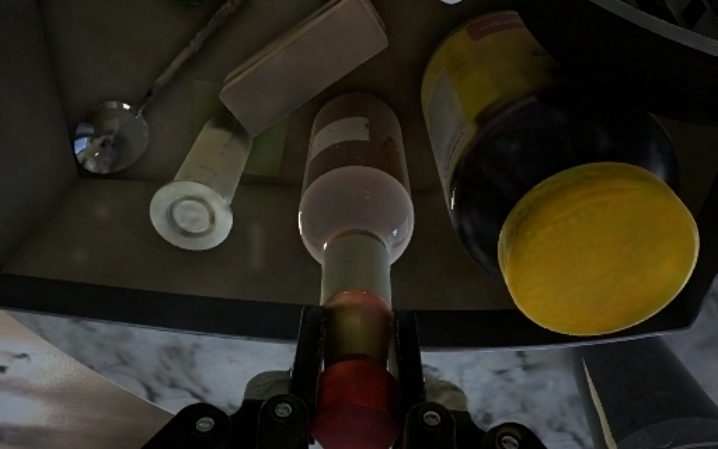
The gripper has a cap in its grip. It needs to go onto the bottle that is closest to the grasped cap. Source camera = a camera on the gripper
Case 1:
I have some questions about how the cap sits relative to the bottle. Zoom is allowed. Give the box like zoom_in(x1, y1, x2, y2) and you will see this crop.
zoom_in(270, 299, 420, 449)
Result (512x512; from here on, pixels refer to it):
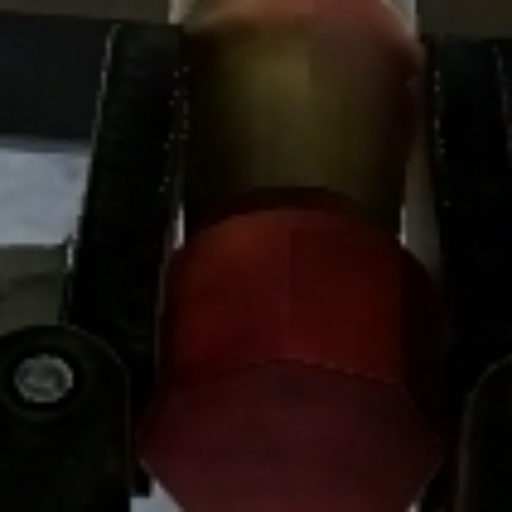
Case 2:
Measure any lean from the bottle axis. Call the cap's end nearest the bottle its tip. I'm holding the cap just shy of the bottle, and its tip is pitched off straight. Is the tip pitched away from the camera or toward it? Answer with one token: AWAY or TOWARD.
TOWARD
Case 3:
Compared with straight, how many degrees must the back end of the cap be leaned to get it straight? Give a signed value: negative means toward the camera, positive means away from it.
-3°
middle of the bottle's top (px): [292, 261]
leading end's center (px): [295, 304]
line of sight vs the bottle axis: 47°
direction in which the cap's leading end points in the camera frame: [0.02, -0.58, 0.82]
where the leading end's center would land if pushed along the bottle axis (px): [295, 260]
